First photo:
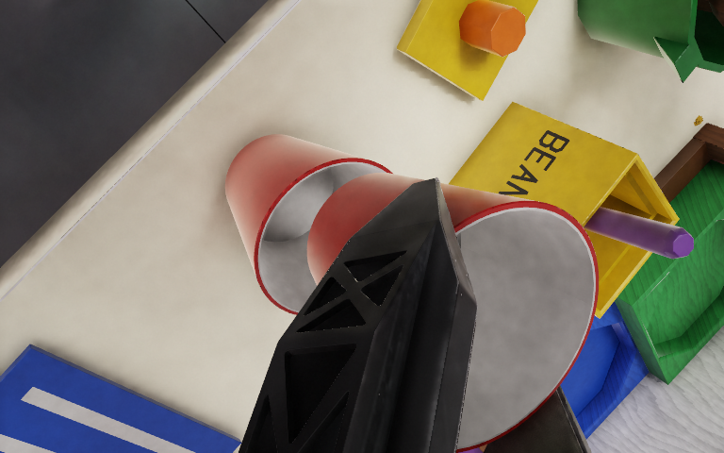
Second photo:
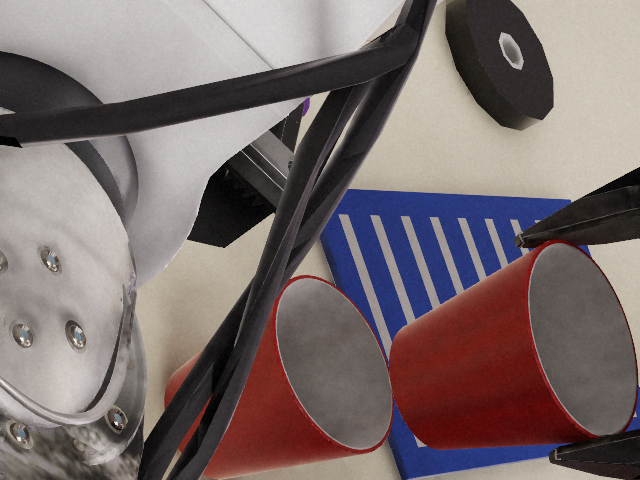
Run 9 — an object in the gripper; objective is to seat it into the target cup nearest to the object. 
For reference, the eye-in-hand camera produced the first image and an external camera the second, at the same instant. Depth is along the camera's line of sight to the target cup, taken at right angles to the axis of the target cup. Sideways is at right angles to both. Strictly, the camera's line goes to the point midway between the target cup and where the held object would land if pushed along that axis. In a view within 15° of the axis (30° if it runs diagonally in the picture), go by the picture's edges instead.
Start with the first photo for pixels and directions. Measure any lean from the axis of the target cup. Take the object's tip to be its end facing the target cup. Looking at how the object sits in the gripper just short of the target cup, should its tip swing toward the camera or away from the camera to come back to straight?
Its tip should swing 6° toward the camera.
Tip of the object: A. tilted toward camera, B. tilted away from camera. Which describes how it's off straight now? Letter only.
B
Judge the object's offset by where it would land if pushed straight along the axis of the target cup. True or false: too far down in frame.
False
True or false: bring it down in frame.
True
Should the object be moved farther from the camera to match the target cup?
Yes
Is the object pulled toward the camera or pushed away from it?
pulled
